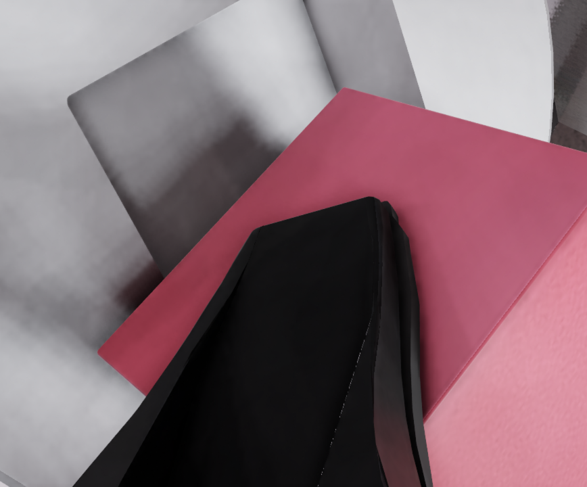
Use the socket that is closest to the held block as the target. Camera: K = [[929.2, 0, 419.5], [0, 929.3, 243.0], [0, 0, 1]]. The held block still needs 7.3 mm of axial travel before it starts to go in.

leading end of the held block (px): (318, 314)
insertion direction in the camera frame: [-0.67, -0.27, 0.70]
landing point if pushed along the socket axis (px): (295, 302)
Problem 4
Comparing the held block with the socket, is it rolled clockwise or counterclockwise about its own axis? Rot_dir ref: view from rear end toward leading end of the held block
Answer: counterclockwise
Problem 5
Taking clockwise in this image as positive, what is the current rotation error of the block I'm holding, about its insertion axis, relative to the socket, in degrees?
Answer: -14.4°
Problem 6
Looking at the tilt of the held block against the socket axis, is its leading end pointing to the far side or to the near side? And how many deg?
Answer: 0.9 degrees to the far side
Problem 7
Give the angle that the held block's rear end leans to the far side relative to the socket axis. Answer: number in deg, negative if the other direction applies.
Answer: -0.9
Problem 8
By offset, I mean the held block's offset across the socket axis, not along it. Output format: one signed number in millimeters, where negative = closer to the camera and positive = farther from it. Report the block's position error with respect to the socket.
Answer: 13.5
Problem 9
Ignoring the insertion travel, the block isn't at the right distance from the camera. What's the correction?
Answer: Bring it closer to the camera.
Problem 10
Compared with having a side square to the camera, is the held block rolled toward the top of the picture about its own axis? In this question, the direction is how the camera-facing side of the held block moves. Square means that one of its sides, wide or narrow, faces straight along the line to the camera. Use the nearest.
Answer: yes
